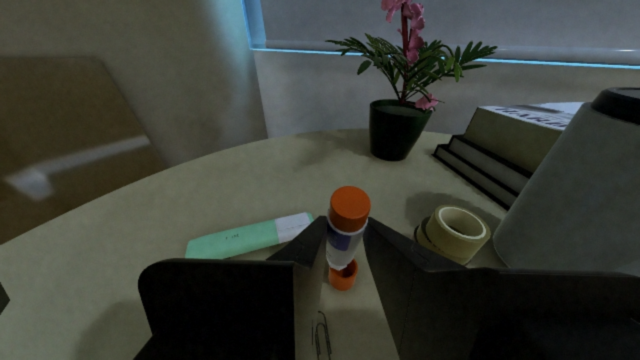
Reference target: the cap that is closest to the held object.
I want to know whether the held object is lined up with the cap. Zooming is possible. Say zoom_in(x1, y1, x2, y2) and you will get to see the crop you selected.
zoom_in(270, 200, 400, 330)
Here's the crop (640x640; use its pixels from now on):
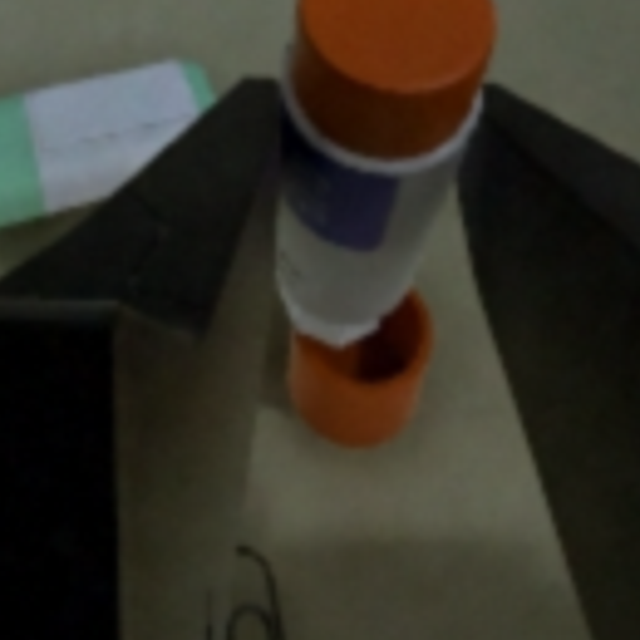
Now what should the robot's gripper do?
Tilt the held object's top 13° further from the camera, pivoting on its leading end. Move the held object 5.2 mm to the right and 2.2 mm nearer to the camera. Then slide it straight in.
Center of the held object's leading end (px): [333, 288]
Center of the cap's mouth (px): [362, 323]
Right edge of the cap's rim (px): [422, 338]
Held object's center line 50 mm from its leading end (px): [366, 143]
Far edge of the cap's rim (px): [370, 270]
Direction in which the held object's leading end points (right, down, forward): [0.00, 0.65, 0.76]
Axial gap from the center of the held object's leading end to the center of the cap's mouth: 3.9 mm
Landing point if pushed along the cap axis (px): [331, 302]
